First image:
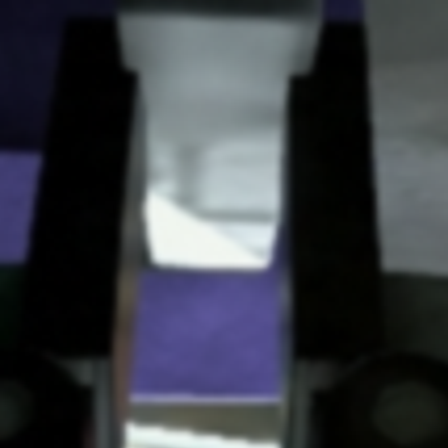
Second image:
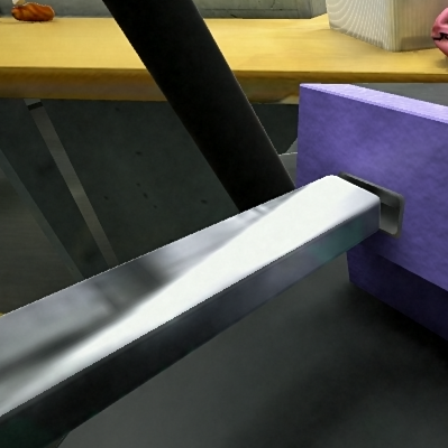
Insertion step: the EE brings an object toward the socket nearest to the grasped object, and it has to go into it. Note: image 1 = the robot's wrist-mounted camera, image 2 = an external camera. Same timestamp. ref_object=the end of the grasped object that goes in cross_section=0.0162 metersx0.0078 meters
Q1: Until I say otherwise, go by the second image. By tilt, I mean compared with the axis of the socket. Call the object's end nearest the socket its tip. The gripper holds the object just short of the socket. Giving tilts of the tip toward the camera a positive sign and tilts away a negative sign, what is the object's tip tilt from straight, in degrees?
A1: +4°
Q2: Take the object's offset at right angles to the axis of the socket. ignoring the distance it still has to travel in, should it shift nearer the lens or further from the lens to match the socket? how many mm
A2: nearer the lens, 1.7 mm
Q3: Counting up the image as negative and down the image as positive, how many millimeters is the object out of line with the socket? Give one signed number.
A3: -1.7 mm
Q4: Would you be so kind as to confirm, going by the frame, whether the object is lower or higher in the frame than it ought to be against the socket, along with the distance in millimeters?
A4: Higher, 1.7 mm
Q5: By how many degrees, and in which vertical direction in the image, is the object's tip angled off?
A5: 7° up
